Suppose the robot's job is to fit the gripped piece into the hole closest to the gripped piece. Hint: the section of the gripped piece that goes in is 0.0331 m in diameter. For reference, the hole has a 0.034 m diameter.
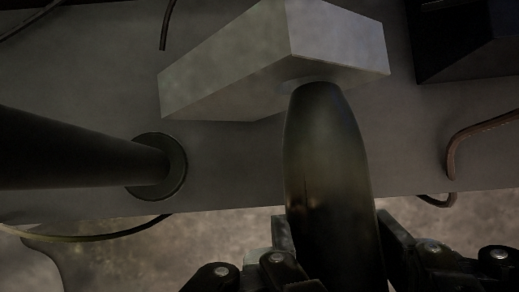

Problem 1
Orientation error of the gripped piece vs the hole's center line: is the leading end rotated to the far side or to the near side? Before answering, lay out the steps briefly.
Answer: If it were straight, the gripped piece would be seen about 77° from end-on
It's seen about 62° from end-on
Its tail end leans 77 - 62 = 15° to the near side, so its leading end points to the far side
Final answer: far side
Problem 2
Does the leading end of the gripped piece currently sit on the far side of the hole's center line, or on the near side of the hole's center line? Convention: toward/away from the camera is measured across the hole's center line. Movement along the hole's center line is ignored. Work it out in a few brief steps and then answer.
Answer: Leading end at [315, 91], hole at [304, 85]
Gap along the axis ≈ 6.4 mm
Pushed straight in, it lands at [313, 79]
Its miss has a component of 4.9 px to the near side
Scale that way ≈ 0.5 px/mm
Offset = 4.9 / 0.5 = 9.8 mm
Final answer: near side
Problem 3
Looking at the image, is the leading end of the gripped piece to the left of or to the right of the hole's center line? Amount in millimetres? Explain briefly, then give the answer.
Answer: Leading end at [315, 91], hole at [304, 85]
Gap along the axis ≈ 6.4 mm
Pushed straight in, it lands at [313, 79]
Its miss has a component of 9.6 px right
Scale that way ≈ 1.97 px/mm
Offset = 9.6 / 1.97 = 4.9 mm
Final answer: right, 4.9 mm
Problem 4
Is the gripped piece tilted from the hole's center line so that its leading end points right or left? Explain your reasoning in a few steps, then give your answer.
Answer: Leading end at [315, 91]
50 mm back along its center line: [327, 190]
If it were straight, that would be at [330, 192]
The difference has a component of 3.1 px left
At about 2.18 px/mm, that's 3.1 / 2.18 = 1.4 mm
Its tail end leans asin(1.4 / 50) = 2° that way, so its leading end points right
Final answer: right
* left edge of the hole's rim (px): [273, 91]
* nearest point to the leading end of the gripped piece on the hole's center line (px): [306, 97]
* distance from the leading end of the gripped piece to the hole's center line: 10.8 mm
